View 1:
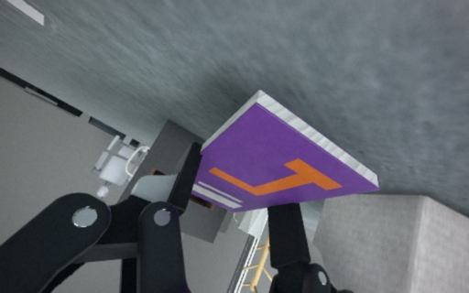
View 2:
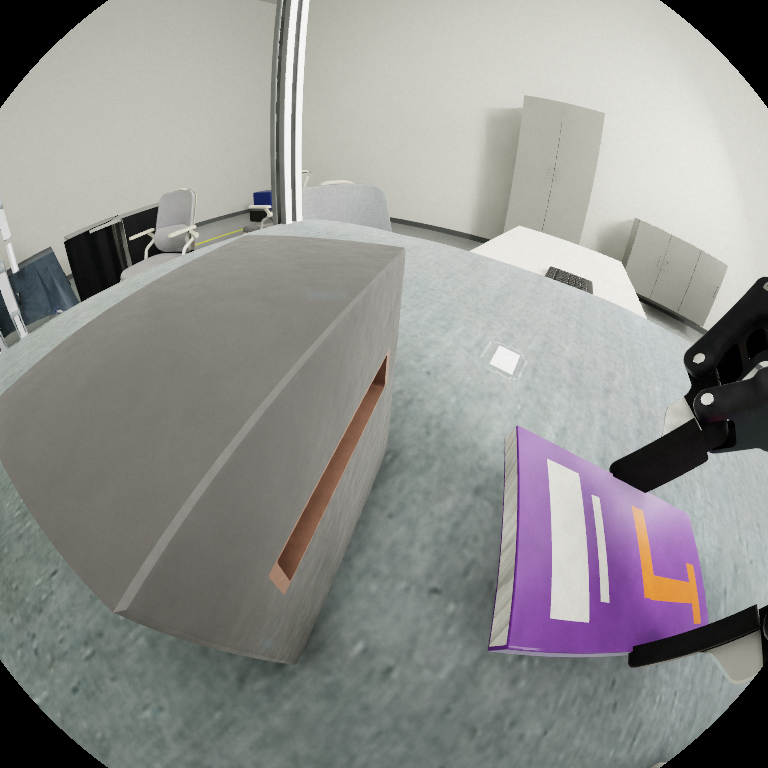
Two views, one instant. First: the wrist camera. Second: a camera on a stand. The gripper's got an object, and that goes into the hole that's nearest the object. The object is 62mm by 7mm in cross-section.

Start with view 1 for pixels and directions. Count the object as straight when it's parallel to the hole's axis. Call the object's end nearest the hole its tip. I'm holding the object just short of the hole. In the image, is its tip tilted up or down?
Down
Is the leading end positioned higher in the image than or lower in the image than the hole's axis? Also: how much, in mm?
higher, 1.7 mm
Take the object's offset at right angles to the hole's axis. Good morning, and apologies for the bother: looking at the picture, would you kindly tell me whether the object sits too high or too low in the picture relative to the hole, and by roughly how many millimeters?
Too high, by 1.7 mm
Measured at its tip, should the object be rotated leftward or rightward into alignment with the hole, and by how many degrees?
Rightward, 6°
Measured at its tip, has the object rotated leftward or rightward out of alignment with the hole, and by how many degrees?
Leftward, 6°
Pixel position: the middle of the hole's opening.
(184, 190)
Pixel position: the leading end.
(204, 194)
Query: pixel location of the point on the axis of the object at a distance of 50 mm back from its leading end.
(236, 182)
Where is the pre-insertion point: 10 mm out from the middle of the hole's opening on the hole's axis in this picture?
(186, 191)
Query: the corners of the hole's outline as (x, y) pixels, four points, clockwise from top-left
(155, 169), (215, 197), (210, 209), (148, 182)
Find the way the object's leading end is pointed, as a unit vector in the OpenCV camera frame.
[-0.51, 0.36, 0.78]
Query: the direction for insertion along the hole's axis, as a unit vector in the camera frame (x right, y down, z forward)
[-0.44, 0.08, 0.90]
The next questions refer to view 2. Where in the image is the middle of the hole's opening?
(346, 449)
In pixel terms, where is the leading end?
(509, 522)
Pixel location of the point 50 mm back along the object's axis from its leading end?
(625, 559)
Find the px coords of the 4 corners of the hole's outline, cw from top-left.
(387, 354), (384, 386), (290, 581), (276, 562)
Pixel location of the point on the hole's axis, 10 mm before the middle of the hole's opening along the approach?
(384, 460)
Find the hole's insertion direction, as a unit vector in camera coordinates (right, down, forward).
[-0.95, -0.23, 0.19]
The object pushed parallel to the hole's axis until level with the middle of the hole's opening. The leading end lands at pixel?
(338, 478)
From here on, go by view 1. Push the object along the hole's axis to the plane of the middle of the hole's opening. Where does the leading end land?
(191, 188)
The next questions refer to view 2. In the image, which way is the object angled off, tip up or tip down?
Tip up
